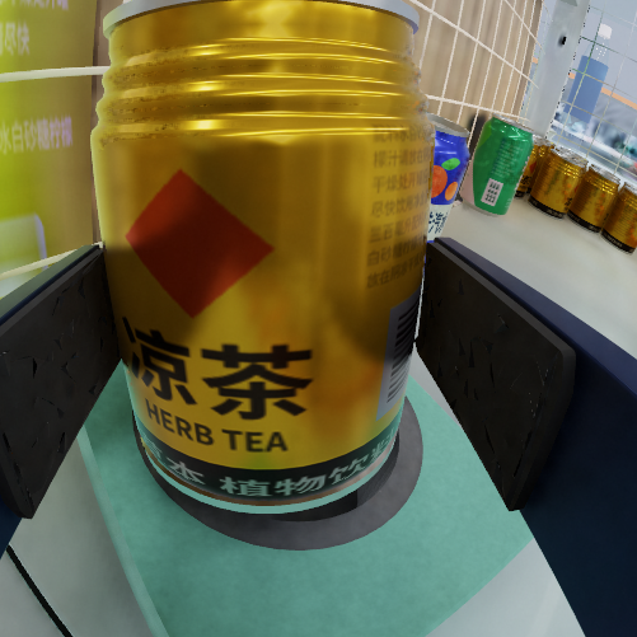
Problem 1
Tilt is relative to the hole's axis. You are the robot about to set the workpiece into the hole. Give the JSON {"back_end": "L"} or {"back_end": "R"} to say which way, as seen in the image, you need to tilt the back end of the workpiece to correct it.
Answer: {"back_end": "R"}

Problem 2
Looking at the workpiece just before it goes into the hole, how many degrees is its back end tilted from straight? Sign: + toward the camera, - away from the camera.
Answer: -7°

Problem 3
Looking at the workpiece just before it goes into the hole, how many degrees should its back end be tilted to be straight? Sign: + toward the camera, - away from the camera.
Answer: +7°

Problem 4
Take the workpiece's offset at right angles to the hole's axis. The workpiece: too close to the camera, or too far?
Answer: Too close

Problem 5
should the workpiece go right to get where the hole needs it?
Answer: yes

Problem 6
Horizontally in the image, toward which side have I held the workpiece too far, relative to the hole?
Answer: The left.

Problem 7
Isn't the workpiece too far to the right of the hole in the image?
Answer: No
